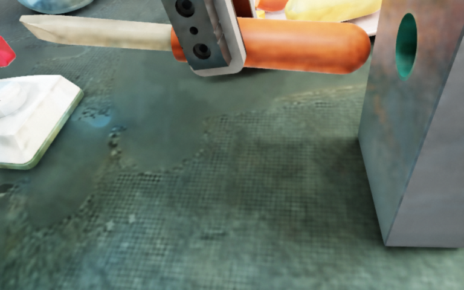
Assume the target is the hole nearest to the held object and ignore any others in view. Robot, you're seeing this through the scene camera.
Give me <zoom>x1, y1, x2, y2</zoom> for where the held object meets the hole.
<zoom>194, 0, 464, 270</zoom>
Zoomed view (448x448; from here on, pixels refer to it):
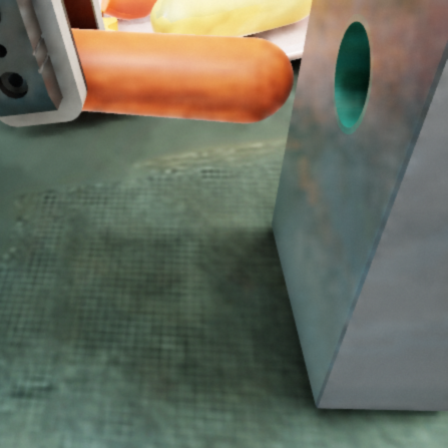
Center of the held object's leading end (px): [293, 84]
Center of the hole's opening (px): [350, 75]
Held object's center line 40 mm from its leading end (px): [118, 72]
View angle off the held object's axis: 82°
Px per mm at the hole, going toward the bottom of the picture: 4.7
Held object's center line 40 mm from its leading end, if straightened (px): [116, 94]
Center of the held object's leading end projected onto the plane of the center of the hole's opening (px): [348, 81]
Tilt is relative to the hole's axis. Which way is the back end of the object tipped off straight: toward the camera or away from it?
The back end is tipped away from the camera.
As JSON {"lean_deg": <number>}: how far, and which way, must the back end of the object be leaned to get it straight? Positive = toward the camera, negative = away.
{"lean_deg": 5}
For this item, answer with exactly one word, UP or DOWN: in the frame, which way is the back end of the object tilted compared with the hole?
UP
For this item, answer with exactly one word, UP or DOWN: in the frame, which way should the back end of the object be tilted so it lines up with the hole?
DOWN
